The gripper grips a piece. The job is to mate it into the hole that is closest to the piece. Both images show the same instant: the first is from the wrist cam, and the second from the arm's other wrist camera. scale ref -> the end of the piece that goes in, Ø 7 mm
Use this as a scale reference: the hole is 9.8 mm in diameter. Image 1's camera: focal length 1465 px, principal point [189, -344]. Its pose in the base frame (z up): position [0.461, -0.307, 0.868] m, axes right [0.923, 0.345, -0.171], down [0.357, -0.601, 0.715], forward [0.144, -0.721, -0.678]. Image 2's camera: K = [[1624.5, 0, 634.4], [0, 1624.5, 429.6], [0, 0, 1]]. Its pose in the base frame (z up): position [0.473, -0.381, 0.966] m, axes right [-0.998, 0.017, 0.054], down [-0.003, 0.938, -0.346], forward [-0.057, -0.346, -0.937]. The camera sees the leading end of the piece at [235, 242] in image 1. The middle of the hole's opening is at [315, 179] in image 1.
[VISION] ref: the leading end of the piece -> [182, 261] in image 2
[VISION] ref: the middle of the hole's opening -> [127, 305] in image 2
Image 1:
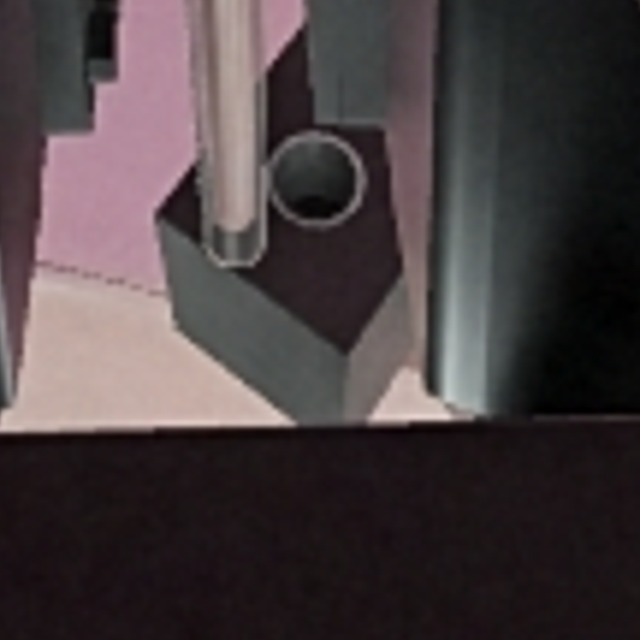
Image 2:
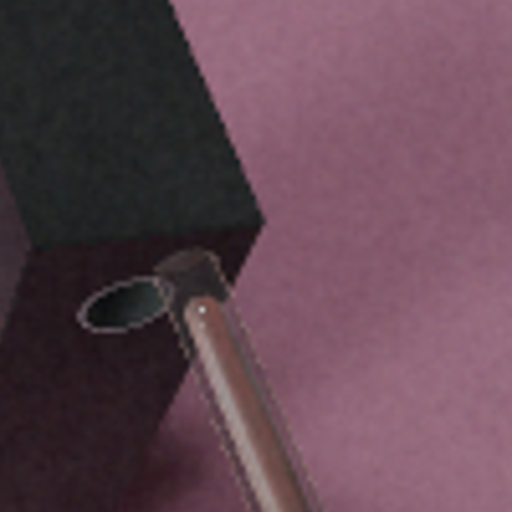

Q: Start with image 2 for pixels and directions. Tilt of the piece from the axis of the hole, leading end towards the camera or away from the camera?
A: Towards
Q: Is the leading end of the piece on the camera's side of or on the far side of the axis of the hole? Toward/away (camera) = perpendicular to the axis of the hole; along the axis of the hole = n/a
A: Camera's side
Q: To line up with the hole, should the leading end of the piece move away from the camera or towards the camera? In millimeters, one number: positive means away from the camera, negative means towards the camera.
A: 9.8
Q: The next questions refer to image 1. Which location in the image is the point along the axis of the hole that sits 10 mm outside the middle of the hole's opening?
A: [315, 139]
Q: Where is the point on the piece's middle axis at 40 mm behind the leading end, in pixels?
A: [224, 17]
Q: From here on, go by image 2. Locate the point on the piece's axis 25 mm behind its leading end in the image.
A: [268, 466]
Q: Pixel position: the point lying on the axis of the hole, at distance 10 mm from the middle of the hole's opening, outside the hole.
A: [157, 379]
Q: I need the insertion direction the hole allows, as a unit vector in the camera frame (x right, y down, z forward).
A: [-0.42, -0.86, 0.29]
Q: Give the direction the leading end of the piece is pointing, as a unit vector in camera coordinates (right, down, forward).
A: [-0.42, -0.89, 0.18]
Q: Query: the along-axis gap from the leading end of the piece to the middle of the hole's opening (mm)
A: 2.3 mm
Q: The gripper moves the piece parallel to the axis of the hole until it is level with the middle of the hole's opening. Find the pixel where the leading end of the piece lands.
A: [175, 243]
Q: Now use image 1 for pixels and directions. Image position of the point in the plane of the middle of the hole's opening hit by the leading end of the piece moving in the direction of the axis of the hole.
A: [236, 250]
